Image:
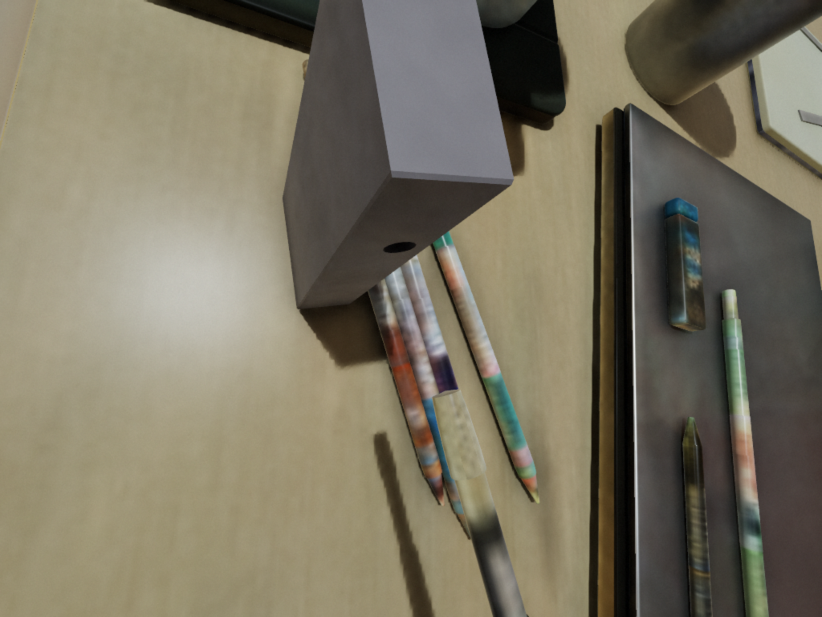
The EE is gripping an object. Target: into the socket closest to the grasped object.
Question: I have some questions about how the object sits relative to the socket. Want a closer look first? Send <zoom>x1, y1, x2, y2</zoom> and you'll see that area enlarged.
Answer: <zoom>260, 150, 700, 590</zoom>
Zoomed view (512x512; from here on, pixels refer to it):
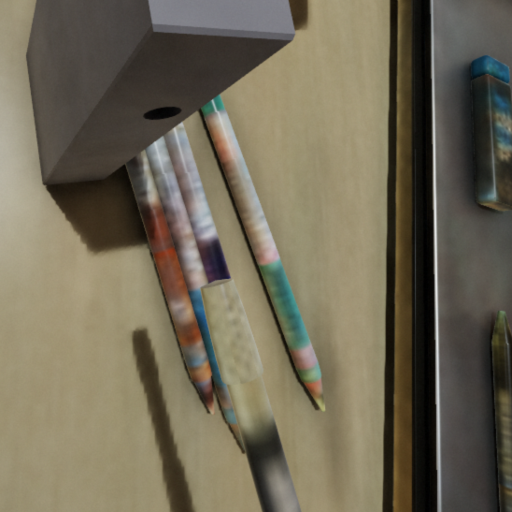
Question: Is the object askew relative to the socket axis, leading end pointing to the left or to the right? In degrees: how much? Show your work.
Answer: Leading end at (215, 280)
30 mm back along its center line: (270, 472)
If it were straight, that would be at (249, 475)
The difference has a component of 20.9 px to the right
At about 6.48 px/mm, that's 20.9 / 6.48 = 3.2 mm
Its back end leans asin(3.2 / 30) = 6° that way, so its leading end points to the left
=> left, 6 degrees
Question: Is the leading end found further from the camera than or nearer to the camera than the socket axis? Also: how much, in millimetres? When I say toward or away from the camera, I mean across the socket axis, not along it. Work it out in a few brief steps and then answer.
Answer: Leading end at (215, 280), socket at (162, 113)
Gap along the axis ≈ 31.0 mm
Pushed straight in, it lands at (183, 99)
Its miss has a component of 10.5 px nearer to the camera
Scale that way ≈ 1.68 px/mm
Offset = 10.5 / 1.68 = 6.2 mm
=> nearer, 6.2 mm
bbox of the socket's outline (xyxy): [143, 106, 181, 119]
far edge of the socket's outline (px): (163, 118)
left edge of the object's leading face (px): (198, 285)
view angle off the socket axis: 73 degrees
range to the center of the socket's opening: 7.9 cm
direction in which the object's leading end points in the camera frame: [-0.27, -0.95, 0.13]
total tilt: 6 degrees
